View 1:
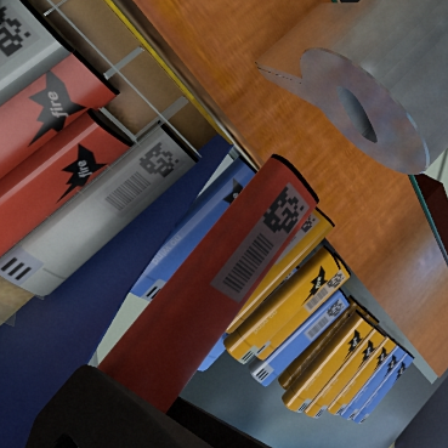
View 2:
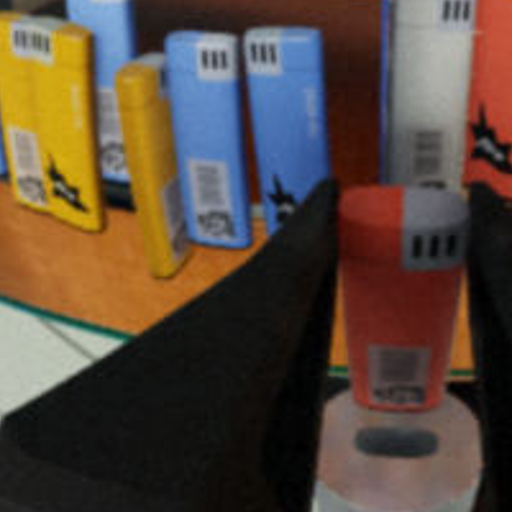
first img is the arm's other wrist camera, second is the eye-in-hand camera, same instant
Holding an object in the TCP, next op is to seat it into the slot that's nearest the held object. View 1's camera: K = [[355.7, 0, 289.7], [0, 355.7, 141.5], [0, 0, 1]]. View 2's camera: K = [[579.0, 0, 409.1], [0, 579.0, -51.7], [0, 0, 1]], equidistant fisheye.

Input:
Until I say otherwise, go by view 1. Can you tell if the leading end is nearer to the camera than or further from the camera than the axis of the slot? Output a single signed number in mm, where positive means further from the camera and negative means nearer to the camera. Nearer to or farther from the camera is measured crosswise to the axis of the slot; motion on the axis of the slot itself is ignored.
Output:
-0.6
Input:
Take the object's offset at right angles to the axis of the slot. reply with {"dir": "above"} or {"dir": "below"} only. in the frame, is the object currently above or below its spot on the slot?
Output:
{"dir": "below"}
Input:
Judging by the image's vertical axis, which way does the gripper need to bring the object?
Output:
Up
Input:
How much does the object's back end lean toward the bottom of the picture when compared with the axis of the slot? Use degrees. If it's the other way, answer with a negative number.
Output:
+7.5
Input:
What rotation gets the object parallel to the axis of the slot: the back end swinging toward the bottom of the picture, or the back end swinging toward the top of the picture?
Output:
Up
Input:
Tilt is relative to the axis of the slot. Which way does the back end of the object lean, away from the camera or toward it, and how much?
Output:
Toward the camera, 7.8 degrees.
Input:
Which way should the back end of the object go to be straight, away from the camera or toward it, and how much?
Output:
Away from the camera, 7.8 degrees.
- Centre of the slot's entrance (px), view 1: [357, 115]
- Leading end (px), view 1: [297, 178]
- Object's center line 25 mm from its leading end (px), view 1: [246, 243]
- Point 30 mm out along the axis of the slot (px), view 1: [292, 179]
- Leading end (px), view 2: [397, 395]
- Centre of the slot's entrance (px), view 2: [396, 442]
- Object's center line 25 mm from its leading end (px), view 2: [399, 354]
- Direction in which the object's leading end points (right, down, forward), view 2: [-0.03, 0.94, 0.35]
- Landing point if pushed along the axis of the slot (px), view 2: [395, 444]
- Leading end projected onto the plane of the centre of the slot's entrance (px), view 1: [359, 117]
